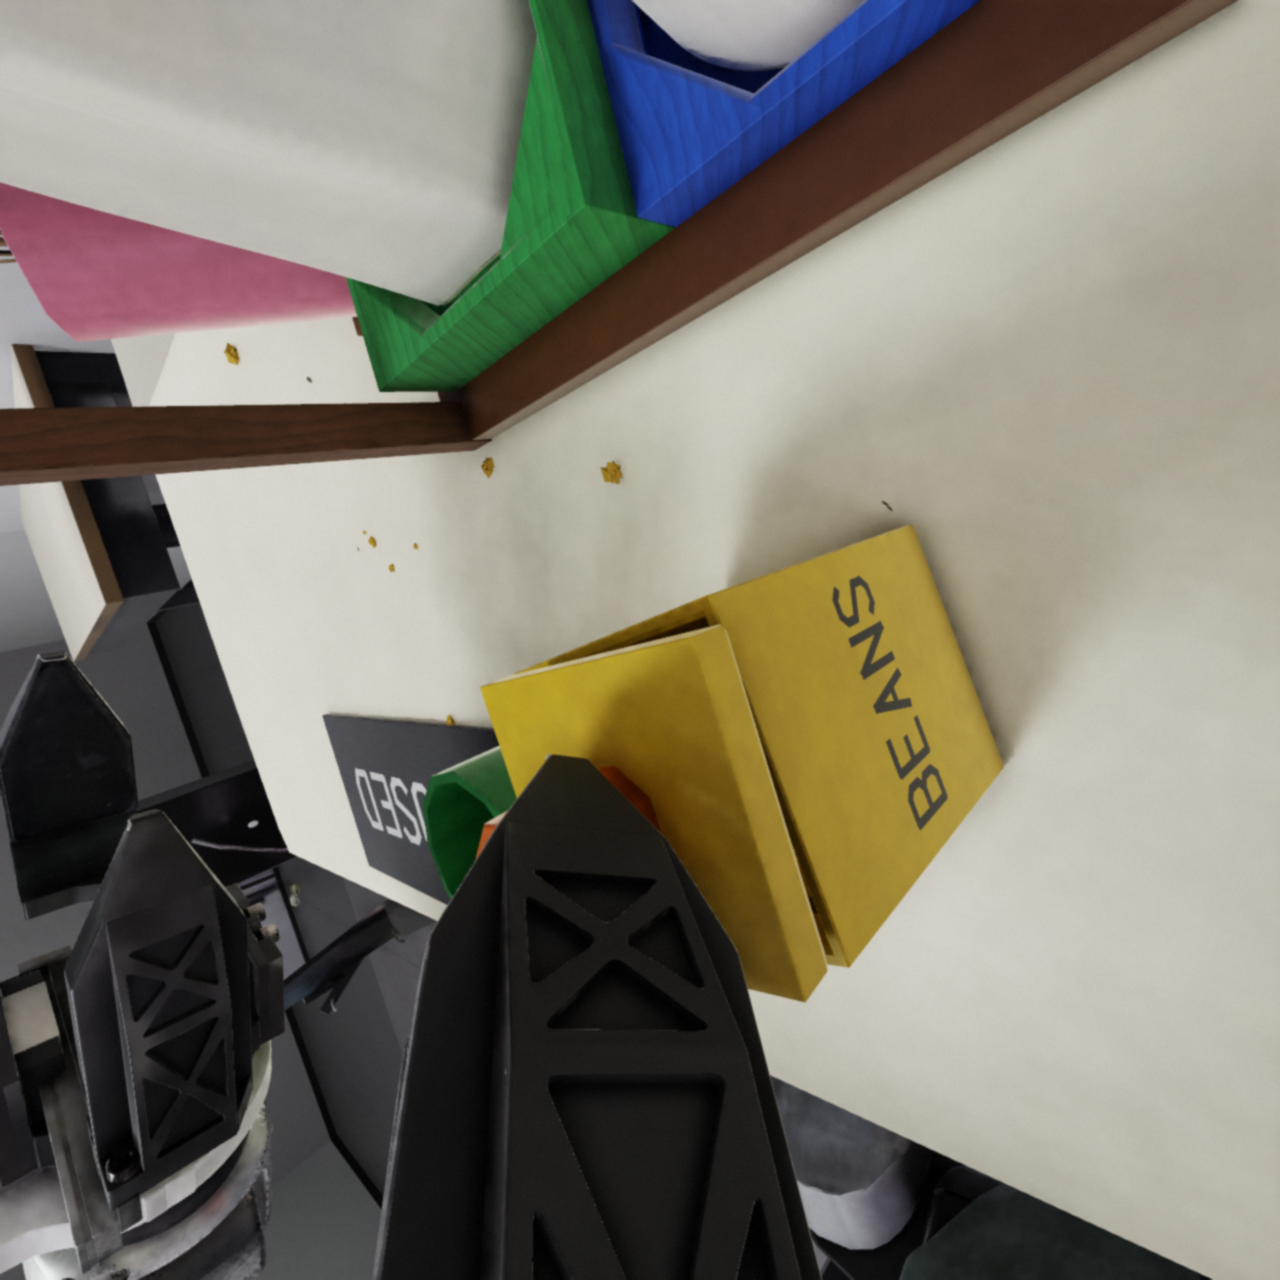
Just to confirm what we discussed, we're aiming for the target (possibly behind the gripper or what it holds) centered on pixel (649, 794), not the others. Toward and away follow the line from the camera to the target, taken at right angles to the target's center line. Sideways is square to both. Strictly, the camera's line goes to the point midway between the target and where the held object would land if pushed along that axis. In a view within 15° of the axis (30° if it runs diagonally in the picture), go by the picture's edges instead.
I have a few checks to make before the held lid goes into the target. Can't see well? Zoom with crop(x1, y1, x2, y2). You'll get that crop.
crop(290, 480, 1020, 1210)
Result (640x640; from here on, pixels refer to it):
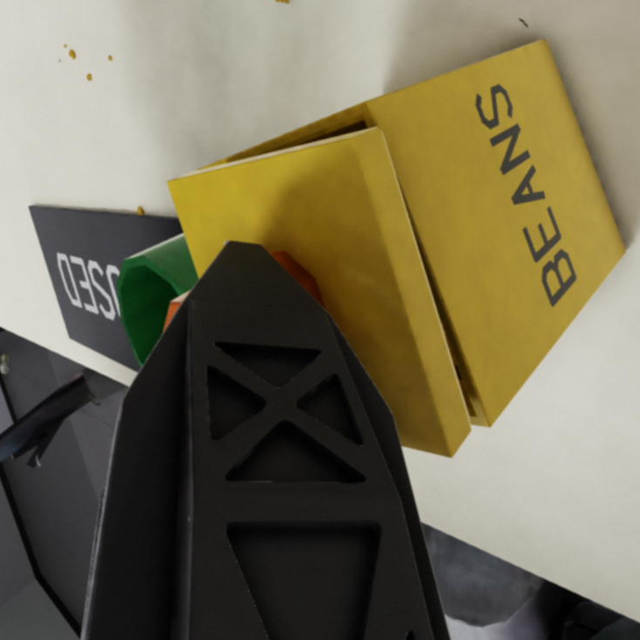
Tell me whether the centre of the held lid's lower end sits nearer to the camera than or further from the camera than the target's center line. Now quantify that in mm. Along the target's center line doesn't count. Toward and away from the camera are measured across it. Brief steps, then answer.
Leading end at [317, 277], target at [315, 275]
Gap along the axis ≈ 3.7 mm
Pushed straight in, it lands at [332, 268]
Its miss has a component of 18.1 px nearer to the camera
Scale that way ≈ 3.51 px/mm
Offset = 18.1 / 3.51 = 5.2 mm
=> nearer, 5.2 mm
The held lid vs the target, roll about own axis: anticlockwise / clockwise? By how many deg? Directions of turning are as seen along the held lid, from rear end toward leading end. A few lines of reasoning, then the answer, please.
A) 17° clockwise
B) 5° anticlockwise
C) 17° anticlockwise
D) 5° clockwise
Across its leading end, its midline runs from [277, 151] to [357, 400]
Matched to the target, that would run from [270, 153] to [365, 401]
So it's rolled about 5° clockwise
=> D
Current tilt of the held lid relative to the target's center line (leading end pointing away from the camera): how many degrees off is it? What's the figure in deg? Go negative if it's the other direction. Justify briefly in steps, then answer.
If it were straight, the held lid would be seen about 52° from end-on
It's seen about 49° from end-on
Its rear end leans 52 - 49 = 3° nearer to the camera, so its leading end points further from the camera
=> 3
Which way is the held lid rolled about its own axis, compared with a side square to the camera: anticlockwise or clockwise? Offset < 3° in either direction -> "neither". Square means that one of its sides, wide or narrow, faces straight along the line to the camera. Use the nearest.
clockwise
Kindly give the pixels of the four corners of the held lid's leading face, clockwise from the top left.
[200, 170], [385, 124], [476, 422], [270, 384]
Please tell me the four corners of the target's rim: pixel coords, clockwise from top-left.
[202, 177], [362, 117], [474, 414], [282, 388]
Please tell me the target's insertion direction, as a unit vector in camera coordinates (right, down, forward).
[0.69, -0.26, 0.68]
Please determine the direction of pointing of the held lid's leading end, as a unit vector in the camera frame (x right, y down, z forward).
[0.65, -0.25, 0.72]
